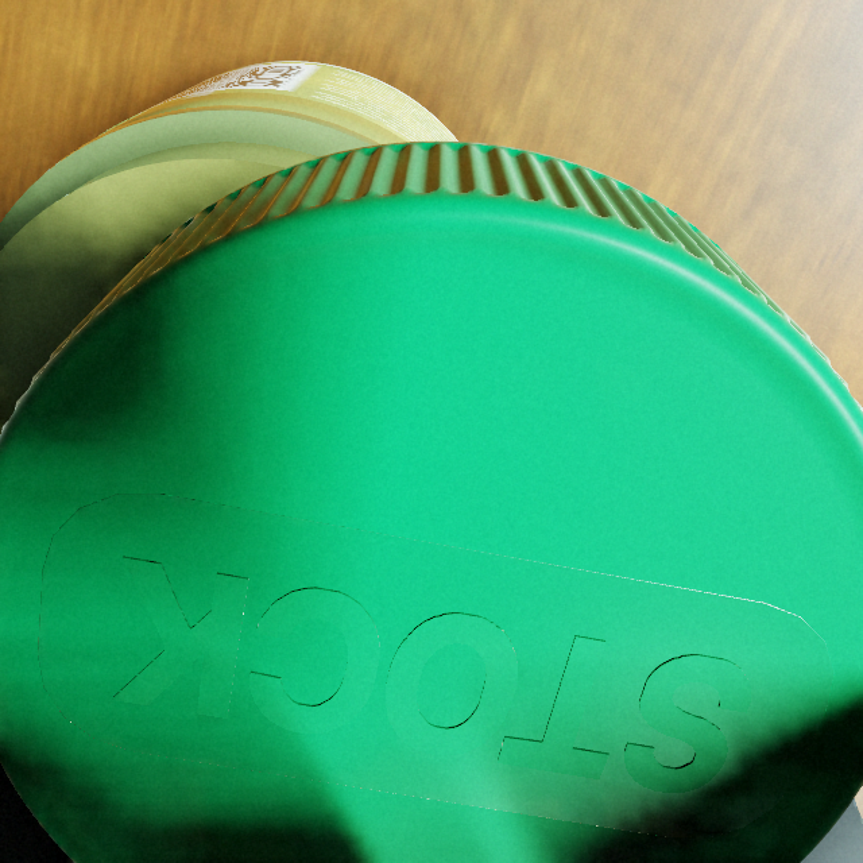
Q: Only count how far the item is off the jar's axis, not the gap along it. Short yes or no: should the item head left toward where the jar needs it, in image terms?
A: Yes
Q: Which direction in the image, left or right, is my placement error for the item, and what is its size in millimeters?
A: Right, 21 mm
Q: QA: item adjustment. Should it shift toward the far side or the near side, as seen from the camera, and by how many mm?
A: Far side, 5 mm
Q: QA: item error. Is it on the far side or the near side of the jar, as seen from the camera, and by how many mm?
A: Near side, 5 mm
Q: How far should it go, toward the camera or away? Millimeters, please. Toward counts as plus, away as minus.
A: -5 mm
